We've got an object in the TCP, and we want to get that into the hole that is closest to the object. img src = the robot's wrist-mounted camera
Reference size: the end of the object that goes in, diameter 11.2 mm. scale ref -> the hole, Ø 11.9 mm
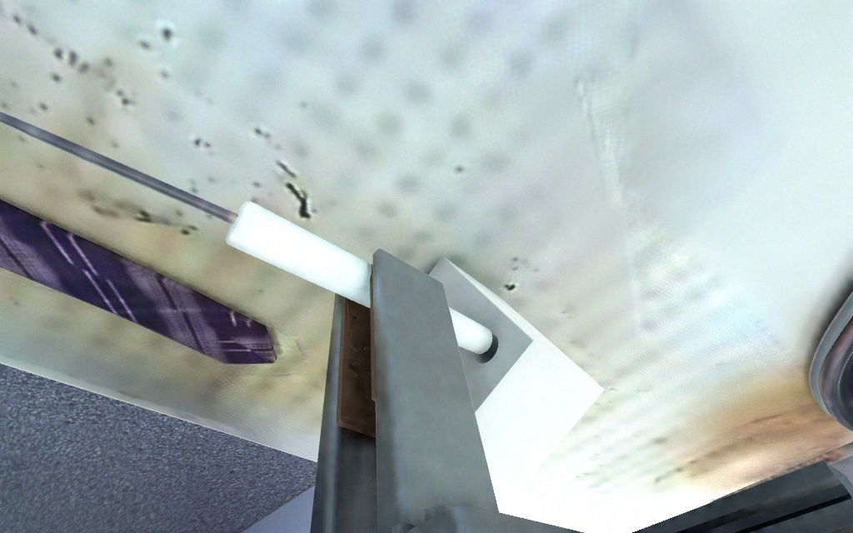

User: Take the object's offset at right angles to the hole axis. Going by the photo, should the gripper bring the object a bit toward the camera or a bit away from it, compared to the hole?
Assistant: A bit toward the camera, 2.0 mm.
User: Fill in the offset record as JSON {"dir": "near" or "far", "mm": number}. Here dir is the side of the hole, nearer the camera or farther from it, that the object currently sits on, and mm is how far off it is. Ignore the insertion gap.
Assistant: {"dir": "far", "mm": 2.0}
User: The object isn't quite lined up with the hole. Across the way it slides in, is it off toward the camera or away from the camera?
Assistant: away
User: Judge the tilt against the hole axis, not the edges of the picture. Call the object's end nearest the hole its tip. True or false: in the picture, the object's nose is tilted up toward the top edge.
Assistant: True
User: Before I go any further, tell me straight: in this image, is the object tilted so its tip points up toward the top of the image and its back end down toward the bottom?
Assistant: Yes
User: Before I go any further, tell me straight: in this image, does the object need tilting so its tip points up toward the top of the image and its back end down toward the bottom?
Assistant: No
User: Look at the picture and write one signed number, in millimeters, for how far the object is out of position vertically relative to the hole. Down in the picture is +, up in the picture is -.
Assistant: -1.7 mm
